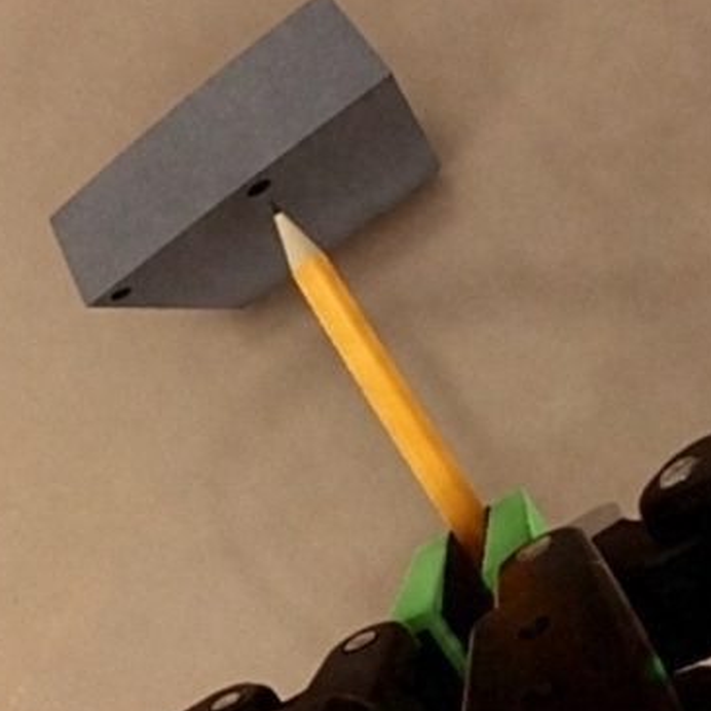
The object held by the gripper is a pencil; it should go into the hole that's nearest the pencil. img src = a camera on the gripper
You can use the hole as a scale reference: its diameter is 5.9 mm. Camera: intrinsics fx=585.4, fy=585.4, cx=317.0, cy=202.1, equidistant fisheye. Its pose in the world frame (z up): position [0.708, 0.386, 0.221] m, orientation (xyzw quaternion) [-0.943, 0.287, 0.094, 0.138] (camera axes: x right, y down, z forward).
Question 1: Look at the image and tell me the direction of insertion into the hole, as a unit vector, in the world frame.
[0.00, 1.00, 0.00]
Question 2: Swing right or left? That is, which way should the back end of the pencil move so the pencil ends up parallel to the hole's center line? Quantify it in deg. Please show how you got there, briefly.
Leading end at (269, 199)
50 mm back along its center line: (401, 414)
If it were straight, that would be at (403, 413)
The difference has a component of 2.1 px left
At about 5.37 px/mm, that's 2.1 / 5.37 = 0.4 mm
Its back end leans asin(0.4 / 50) = 0° that way
Answer: 0 degrees
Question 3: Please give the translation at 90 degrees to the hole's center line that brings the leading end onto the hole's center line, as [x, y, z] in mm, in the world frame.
[-1.1, 0.0, -3.3]
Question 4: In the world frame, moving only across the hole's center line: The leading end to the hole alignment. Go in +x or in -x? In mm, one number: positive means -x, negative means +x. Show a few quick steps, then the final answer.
Move right ≈ -0.5 mm, along [0.98, 0.00, -0.18]
Move away from the camera ≈ 3.4 mm, along [-0.18, 0.00, -0.98]
x: -0.5 × 0.98 + 3.4 × -0.18 = -1.1 mm
Answer: 1.1
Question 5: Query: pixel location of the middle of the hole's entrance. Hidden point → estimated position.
(259, 187)
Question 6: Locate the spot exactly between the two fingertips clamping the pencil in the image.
(496, 562)
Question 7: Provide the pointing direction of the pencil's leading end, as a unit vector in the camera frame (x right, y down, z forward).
[-0.51, -0.80, 0.32]
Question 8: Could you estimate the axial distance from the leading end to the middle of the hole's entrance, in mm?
4.8
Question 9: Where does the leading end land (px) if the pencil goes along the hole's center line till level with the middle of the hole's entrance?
(258, 181)
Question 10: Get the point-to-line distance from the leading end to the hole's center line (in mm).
3.5
